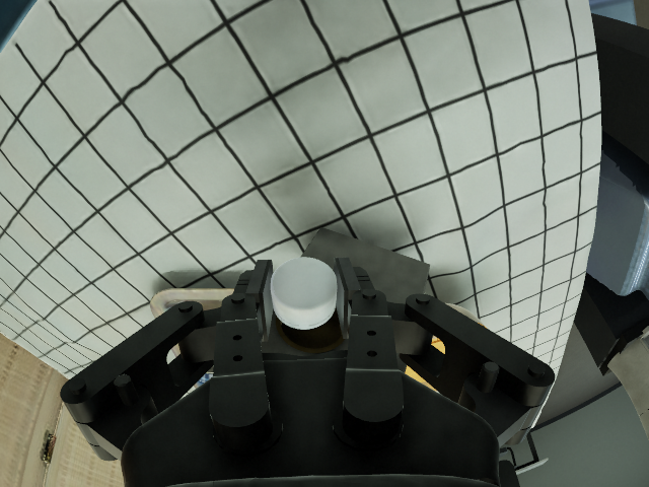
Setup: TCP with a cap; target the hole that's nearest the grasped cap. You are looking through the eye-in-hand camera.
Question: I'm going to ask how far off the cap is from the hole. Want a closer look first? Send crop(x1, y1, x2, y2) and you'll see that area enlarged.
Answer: crop(230, 240, 370, 380)
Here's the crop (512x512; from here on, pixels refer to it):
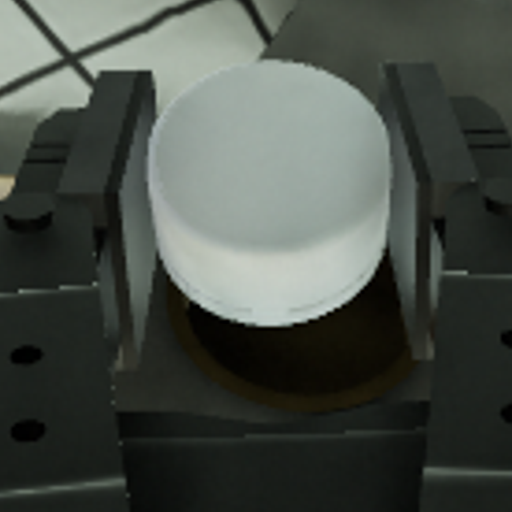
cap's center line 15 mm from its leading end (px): (268, 158)
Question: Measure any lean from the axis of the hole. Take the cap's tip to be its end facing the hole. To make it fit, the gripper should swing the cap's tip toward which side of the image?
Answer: Left
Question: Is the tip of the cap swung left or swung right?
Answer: It's swung right.
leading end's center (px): (271, 224)
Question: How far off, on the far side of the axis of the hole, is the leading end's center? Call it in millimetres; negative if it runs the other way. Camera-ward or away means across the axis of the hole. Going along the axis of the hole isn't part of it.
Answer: 1
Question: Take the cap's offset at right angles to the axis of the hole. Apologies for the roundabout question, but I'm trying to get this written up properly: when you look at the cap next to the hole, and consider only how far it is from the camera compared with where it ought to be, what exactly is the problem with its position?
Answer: It's too far from the camera
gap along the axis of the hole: 13 mm
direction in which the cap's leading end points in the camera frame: [-0.03, 0.69, 0.73]
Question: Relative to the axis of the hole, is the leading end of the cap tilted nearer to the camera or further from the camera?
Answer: further
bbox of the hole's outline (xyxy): [184, 206, 418, 394]
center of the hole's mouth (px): (301, 295)
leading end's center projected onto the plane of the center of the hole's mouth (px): (264, 282)
